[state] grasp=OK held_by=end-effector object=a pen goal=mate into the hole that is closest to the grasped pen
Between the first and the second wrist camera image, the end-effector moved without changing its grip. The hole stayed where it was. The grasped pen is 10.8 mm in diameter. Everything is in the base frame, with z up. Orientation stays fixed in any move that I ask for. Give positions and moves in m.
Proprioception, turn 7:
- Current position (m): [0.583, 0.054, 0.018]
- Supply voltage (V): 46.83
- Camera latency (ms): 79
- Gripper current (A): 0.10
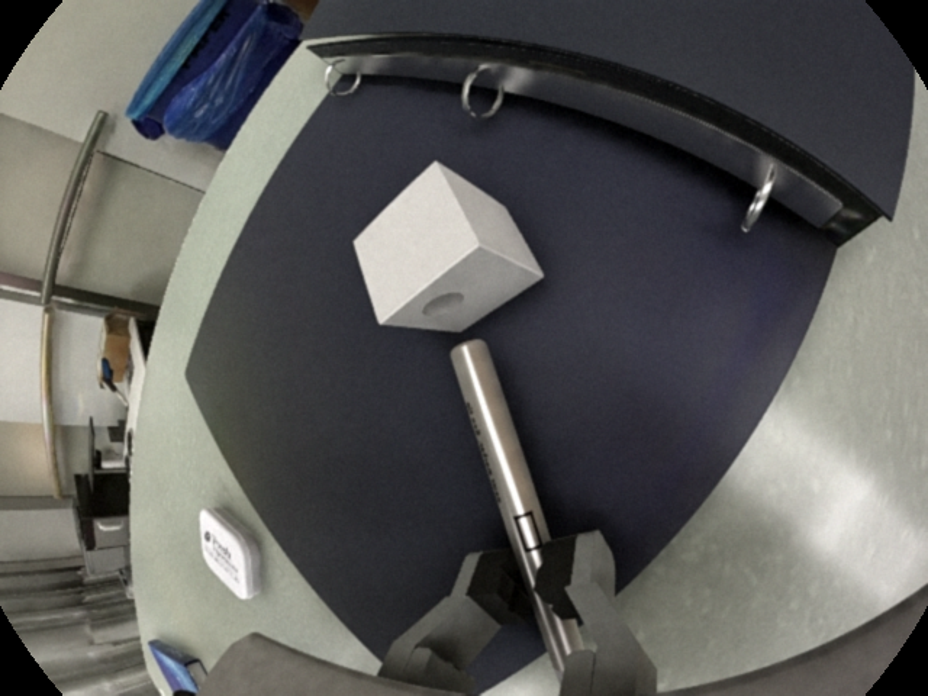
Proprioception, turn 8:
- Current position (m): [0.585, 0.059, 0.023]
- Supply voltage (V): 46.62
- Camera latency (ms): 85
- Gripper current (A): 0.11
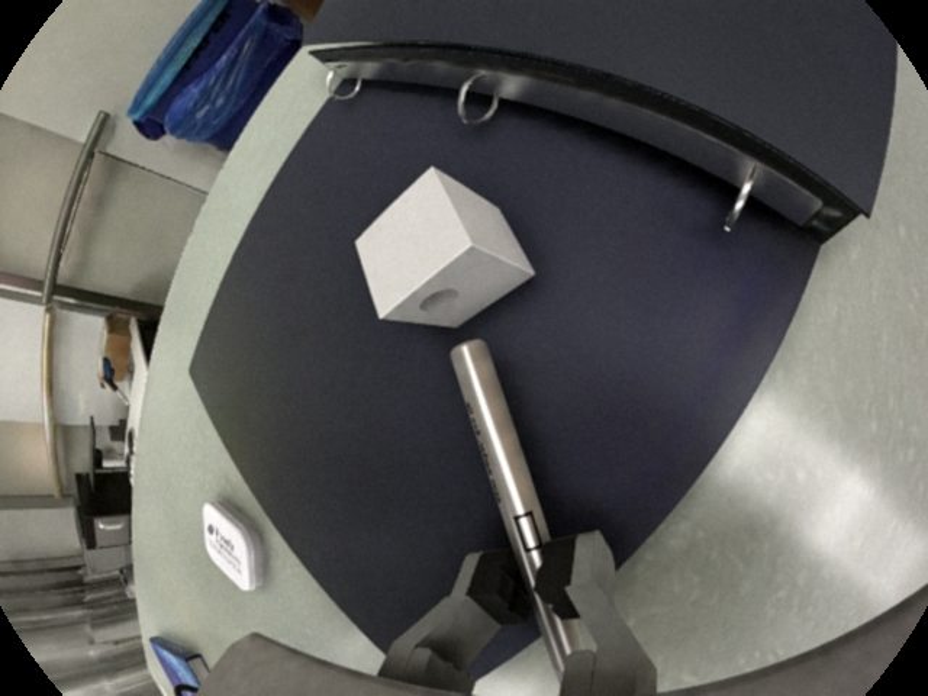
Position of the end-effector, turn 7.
[0.583, 0.054, 0.018]
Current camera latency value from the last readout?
85 ms
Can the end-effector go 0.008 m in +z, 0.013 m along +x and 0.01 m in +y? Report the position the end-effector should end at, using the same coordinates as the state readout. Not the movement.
[0.598, 0.069, 0.031]
